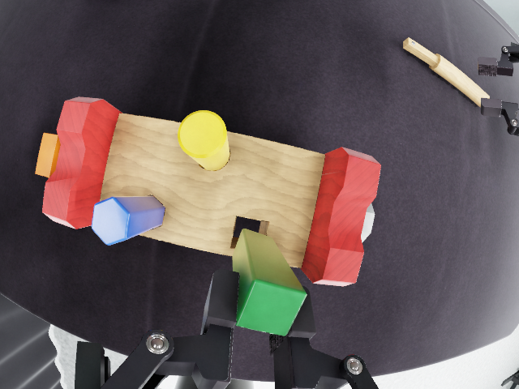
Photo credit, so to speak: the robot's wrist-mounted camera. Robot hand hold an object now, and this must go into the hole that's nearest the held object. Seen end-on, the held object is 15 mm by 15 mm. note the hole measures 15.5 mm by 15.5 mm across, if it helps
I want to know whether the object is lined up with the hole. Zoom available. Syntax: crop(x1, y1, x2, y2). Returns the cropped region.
crop(200, 210, 320, 330)
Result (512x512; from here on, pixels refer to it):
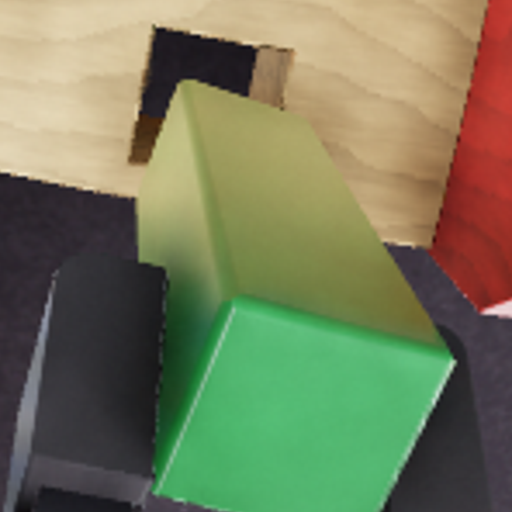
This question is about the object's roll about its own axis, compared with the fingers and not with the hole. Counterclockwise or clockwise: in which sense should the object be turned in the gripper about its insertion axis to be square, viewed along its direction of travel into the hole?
Counterclockwise
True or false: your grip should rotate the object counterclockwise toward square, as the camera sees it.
True
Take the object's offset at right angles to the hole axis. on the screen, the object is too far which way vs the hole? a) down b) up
a
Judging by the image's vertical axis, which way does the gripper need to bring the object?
Up
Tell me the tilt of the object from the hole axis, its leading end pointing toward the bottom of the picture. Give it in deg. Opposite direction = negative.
-5
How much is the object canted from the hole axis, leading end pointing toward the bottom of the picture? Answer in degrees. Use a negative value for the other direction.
-5
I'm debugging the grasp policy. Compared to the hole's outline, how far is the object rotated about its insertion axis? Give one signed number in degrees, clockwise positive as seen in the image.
8°
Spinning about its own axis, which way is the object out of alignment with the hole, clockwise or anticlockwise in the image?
It's out clockwise.
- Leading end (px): (222, 160)
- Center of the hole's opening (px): (210, 107)
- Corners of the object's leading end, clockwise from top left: (180, 73), (312, 117), (263, 241), (133, 200)
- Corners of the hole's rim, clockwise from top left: (155, 25), (293, 53), (264, 186), (128, 160)
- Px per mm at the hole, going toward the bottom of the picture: 8.8
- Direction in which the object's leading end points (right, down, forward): [-0.11, -0.10, 0.99]
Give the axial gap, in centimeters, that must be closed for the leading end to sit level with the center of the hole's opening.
Hard to tell from nearly end-on: about 0.00 to 1.10 cm. A look from the side would help.
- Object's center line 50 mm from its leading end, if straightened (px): (282, 341)
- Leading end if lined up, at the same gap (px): (213, 115)
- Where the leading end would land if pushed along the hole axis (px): (219, 149)
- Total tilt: 5°
